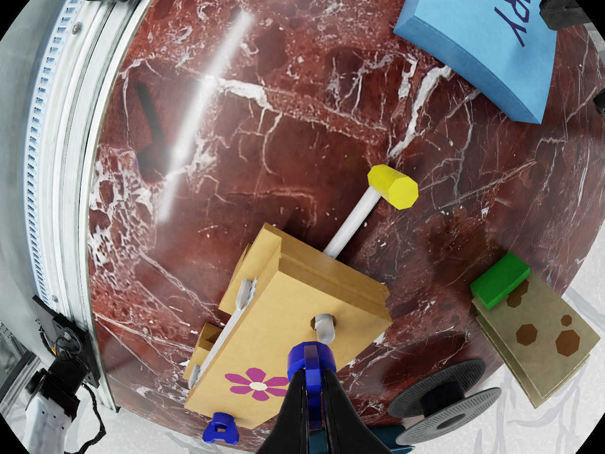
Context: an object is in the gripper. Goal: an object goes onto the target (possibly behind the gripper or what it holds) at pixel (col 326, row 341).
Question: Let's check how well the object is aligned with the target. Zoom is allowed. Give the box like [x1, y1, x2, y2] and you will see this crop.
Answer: [240, 310, 350, 420]
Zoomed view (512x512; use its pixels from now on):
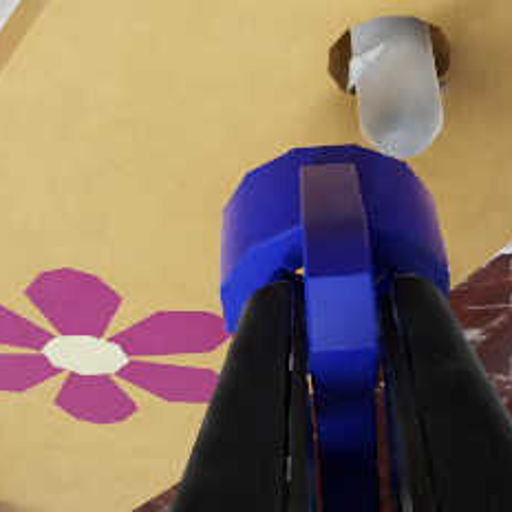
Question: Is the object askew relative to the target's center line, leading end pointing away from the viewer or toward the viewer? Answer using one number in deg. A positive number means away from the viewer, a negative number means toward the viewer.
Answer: 13
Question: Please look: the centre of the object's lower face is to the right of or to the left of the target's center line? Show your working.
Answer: Leading end at (329, 221), target at (404, 144)
Gap along the axis ≈ 10.1 mm
Pushed straight on, it lands at (324, 148)
Its miss has a component of 80.4 px to the left
Scale that way ≈ 9.35 px/mm
Offset = 80.4 / 9.35 = 8.6 mm
Answer: left
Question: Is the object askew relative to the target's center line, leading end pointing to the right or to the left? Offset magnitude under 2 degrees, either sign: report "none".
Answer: none
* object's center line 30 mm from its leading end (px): (348, 448)
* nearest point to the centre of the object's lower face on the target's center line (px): (414, 217)
